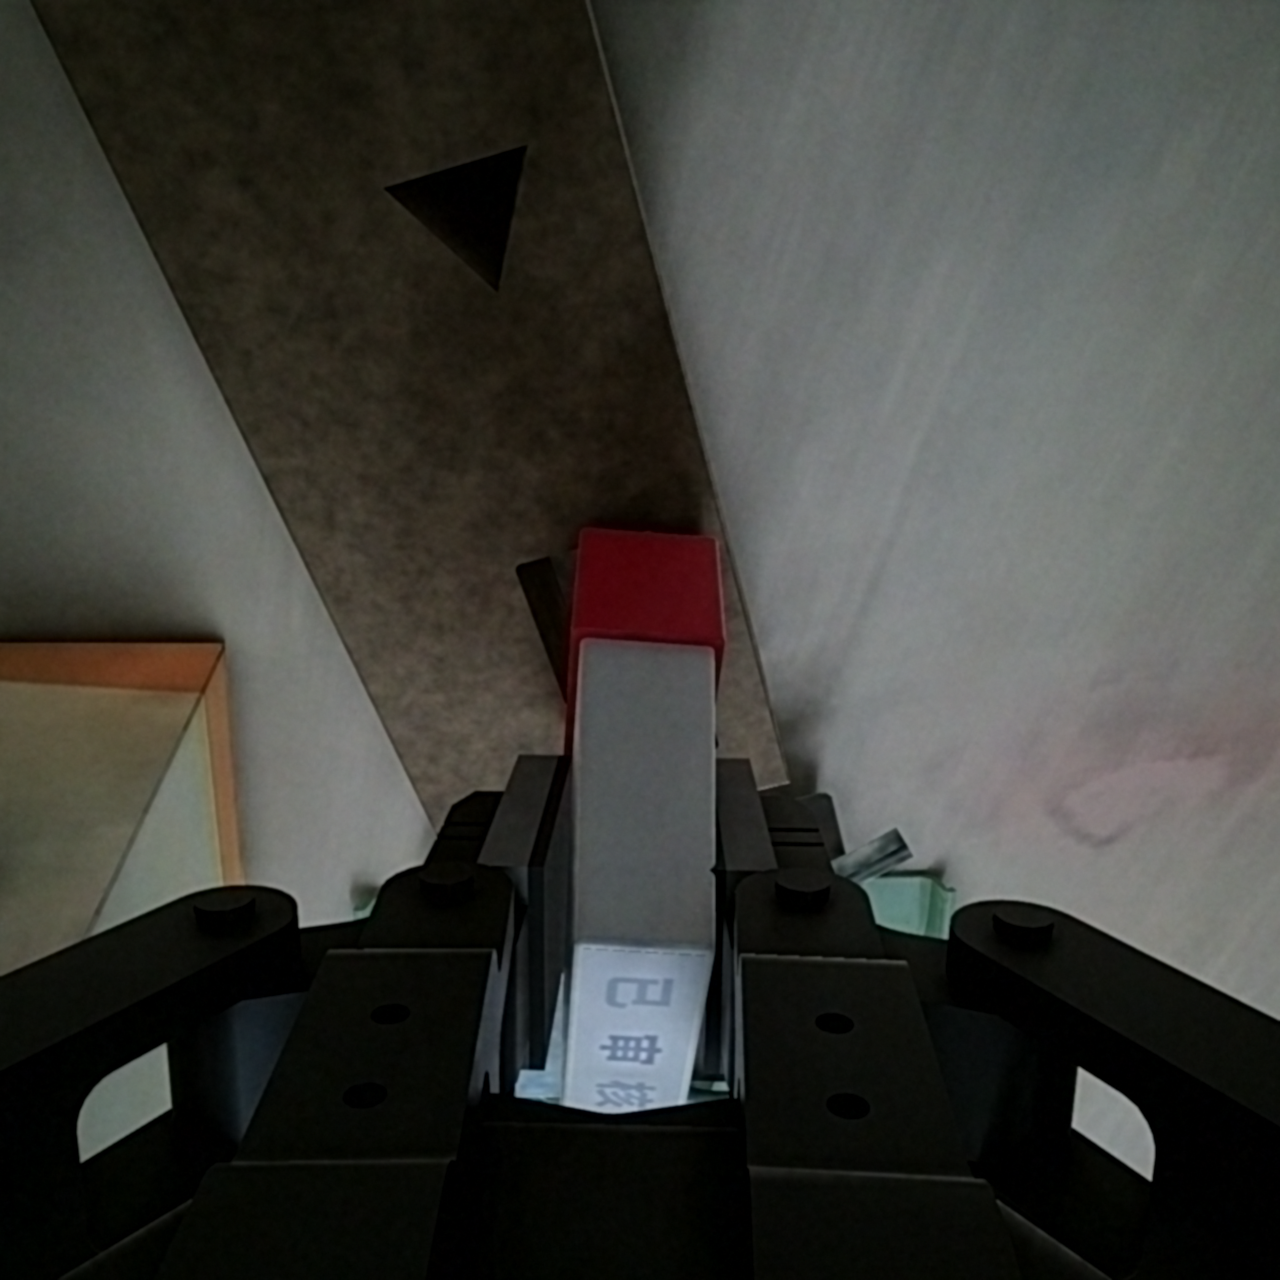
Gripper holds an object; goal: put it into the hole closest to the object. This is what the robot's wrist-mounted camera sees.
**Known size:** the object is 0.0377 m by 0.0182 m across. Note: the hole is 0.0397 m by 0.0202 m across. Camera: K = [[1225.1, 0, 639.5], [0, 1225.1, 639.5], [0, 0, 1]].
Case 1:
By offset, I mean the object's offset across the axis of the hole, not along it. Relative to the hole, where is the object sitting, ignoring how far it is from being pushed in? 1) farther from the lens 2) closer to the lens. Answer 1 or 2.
2
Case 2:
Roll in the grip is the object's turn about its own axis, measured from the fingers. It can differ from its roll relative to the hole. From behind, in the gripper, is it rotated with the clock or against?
with
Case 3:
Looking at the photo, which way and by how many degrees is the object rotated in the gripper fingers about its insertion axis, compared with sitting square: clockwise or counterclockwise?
clockwise, 4°
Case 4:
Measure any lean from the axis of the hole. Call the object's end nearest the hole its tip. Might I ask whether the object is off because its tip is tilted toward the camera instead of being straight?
Yes
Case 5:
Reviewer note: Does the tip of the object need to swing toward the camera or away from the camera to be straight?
The tip needs to swing 5° away from the camera.
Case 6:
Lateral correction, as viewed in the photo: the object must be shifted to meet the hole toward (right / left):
Left
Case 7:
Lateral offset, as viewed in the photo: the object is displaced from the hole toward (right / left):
Right
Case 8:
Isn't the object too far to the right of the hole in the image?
Yes
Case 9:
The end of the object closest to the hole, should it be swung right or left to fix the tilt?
It should be swung left.
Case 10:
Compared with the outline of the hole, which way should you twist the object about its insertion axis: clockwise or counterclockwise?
Twist it counterclockwise.
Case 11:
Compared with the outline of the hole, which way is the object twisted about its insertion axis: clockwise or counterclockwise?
It's twisted clockwise.
